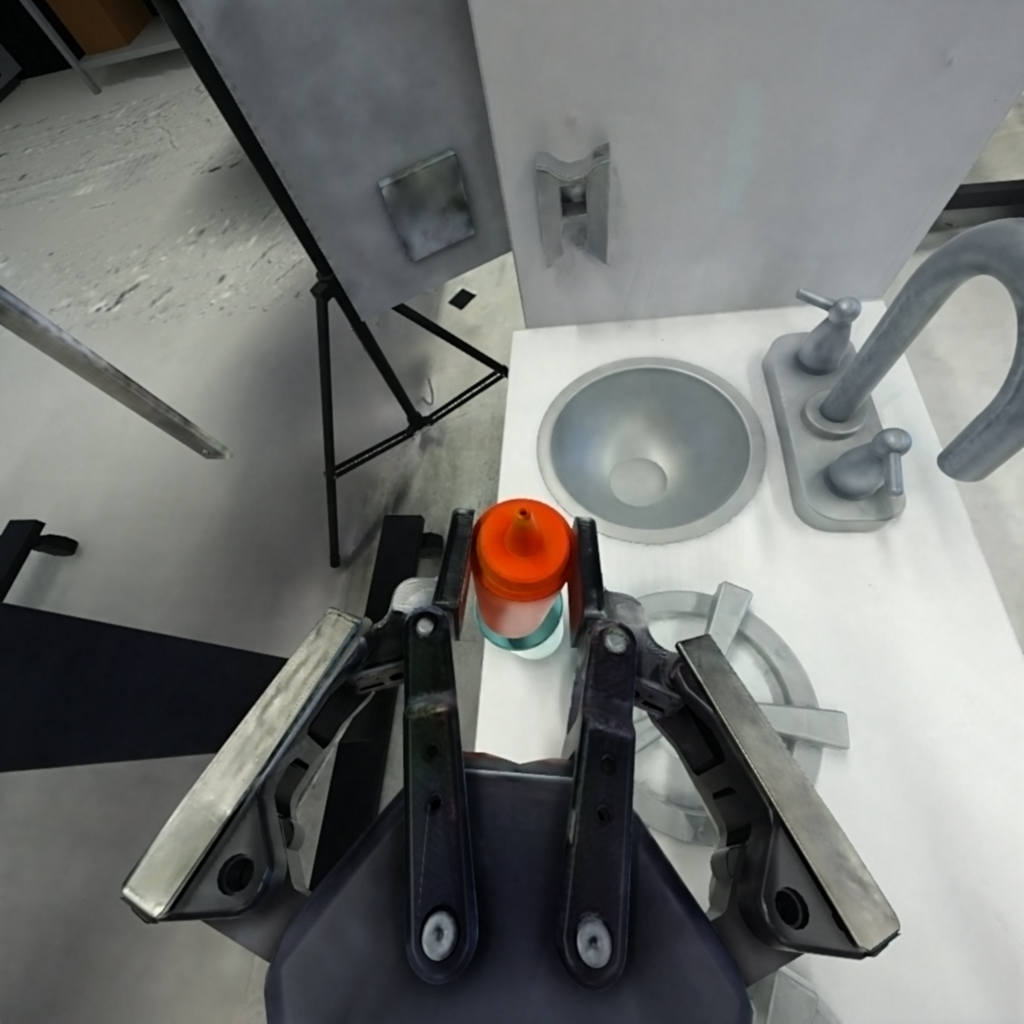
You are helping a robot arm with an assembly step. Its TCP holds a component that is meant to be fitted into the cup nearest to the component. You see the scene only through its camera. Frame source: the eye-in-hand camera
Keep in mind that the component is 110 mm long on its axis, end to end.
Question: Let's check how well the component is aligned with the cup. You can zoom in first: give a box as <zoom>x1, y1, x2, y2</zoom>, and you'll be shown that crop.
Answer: <zoom>330, 420, 630, 720</zoom>
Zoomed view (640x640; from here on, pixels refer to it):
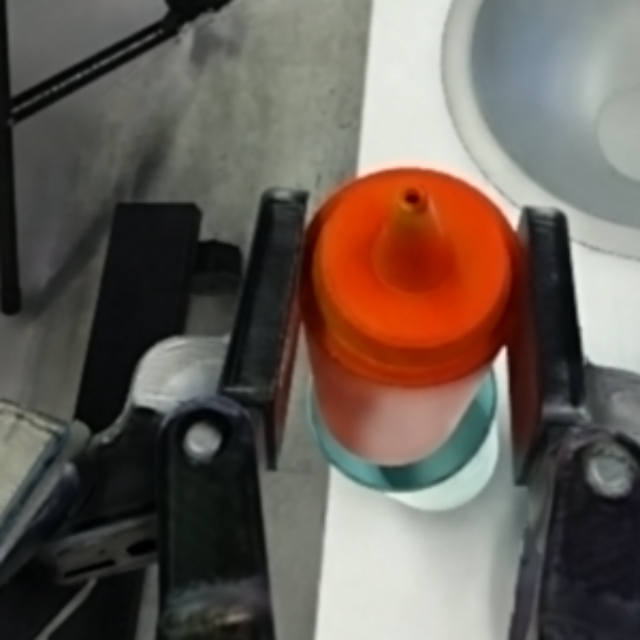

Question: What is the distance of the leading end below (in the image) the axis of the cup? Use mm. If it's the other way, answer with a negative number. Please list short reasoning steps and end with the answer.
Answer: Leading end at (389, 390), cup at (400, 392)
Gap along the axis ≈ 11.9 mm
Pushed straight in, it lands at (398, 402)
Its miss has a component of 9.6 px down in the image
Scale that way ≈ 4.09 px/mm
Offset = 9.6 / 4.09 = 2.3 mm
Final answer: 2.3

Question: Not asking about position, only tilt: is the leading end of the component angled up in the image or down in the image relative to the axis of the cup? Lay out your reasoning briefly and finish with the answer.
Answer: Leading end at (389, 390)
50 mm back along its center line: (400, 332)
If it were straight, that would be at (345, 325)
The difference has a component of 7.8 px down in the image
At about 5.25 px/mm, that's 7.8 / 5.25 = 1.5 mm
Its tail end leans asin(1.5 / 50) = 2° that way, so its leading end points up in the image
Final answer: Up

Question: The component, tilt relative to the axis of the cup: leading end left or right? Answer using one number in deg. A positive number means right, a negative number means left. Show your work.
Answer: Leading end at (389, 390)
50 mm back along its center line: (400, 332)
If it were straight, that would be at (345, 325)
The difference has a component of 54.3 px right
At about 5.36 px/mm, that's 54.3 / 5.36 = 10.1 mm
Its tail end leans asin(10.1 / 50) = 12° that way, so its leading end points left
Final answer: -12
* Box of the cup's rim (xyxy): [310, 305, 492, 487]
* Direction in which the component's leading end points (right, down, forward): [-0.04, 0.40, 0.92]
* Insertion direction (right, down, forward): [0.17, 0.42, 0.89]
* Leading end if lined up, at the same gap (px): (392, 380)
